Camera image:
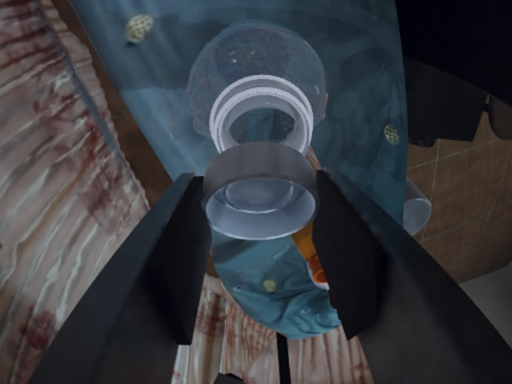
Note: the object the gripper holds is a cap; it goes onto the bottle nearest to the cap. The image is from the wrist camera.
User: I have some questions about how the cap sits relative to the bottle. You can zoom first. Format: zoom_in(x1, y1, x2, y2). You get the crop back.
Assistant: zoom_in(130, 50, 370, 290)
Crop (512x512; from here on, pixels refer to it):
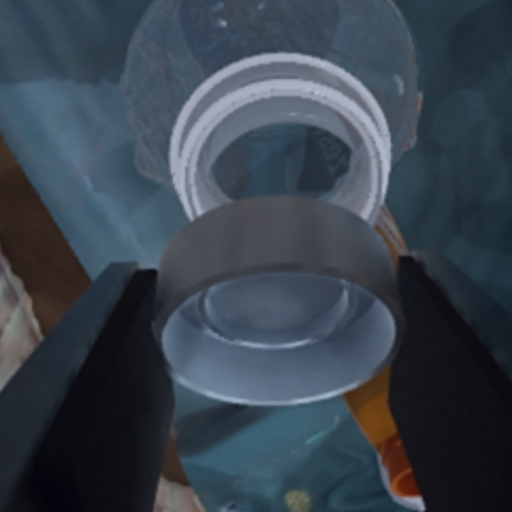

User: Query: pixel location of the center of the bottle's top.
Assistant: x=286, y=200

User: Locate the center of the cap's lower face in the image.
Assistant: x=275, y=278

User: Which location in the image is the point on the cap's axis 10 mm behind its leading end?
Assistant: x=278, y=335

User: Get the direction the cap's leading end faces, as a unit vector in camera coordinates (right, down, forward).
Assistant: [-0.04, -0.79, 0.61]

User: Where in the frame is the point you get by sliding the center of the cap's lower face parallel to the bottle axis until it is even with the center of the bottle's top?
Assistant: x=272, y=242

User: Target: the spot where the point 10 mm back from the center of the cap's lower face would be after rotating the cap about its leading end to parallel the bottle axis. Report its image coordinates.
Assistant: x=278, y=323

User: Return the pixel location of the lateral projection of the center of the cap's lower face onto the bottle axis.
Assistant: x=291, y=234

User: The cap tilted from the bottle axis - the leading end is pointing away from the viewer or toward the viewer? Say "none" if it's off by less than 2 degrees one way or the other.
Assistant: toward

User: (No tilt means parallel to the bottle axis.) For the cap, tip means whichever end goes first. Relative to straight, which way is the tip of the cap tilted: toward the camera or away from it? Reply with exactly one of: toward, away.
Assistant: toward

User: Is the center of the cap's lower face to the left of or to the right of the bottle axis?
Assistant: left

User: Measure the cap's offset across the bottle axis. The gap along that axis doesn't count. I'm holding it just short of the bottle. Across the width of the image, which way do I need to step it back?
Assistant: To the right.

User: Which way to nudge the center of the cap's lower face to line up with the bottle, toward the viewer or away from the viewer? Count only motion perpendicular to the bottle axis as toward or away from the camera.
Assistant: toward

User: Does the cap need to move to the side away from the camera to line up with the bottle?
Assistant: No

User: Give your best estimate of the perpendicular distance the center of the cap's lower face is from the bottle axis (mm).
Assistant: 8 mm
